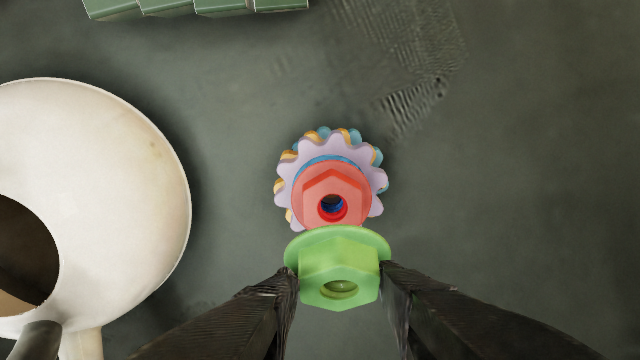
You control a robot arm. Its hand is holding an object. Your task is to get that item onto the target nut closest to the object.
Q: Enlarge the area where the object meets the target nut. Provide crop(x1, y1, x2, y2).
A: crop(220, 130, 420, 330)
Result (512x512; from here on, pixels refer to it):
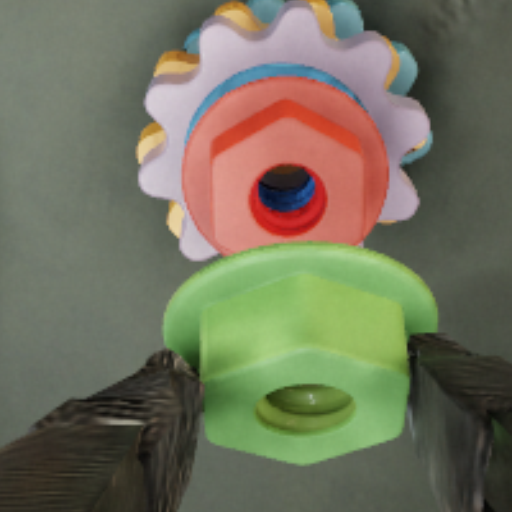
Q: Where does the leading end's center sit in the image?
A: (299, 320)
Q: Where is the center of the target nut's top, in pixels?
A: (287, 201)
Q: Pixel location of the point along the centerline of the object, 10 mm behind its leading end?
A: (303, 389)
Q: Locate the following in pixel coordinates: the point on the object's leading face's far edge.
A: (310, 390)
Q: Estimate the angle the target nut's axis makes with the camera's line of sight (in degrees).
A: 20 degrees
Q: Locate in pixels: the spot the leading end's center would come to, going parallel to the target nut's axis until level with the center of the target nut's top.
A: (288, 211)
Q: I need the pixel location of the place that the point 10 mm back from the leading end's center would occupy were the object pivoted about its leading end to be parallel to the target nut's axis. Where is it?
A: (303, 357)
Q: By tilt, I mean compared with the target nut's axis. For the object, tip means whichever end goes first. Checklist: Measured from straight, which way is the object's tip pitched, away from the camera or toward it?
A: The tip is pitched 30° toward the camera.
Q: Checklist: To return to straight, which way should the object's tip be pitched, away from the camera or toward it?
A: The tip should be pitched 30° away from the camera.
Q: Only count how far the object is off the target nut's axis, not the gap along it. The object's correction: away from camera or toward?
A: Toward the camera.
